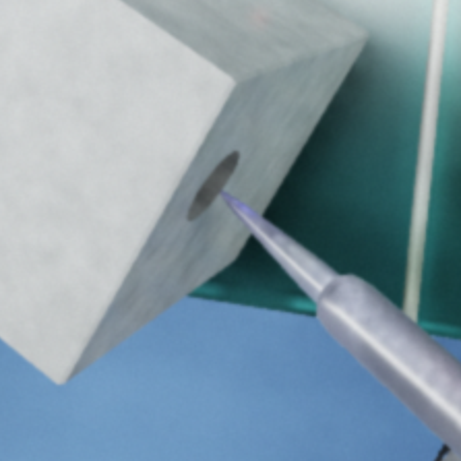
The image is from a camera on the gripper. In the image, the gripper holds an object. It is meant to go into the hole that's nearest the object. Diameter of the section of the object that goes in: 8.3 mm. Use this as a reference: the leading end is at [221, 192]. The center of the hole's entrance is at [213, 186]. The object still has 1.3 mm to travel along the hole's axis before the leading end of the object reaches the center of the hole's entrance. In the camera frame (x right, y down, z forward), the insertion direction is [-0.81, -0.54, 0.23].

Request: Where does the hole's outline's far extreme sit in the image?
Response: [220, 191]

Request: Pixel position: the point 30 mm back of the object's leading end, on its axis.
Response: [381, 337]

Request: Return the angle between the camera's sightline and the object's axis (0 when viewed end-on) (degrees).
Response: 64°

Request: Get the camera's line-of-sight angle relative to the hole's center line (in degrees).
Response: 77°

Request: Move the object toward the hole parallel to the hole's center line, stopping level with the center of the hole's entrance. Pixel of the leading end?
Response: [213, 186]

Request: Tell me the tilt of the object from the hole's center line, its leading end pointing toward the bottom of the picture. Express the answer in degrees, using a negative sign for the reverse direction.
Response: -5

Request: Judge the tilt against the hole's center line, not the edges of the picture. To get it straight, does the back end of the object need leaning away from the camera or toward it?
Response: Away from the camera

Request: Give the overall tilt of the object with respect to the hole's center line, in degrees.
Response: 15°
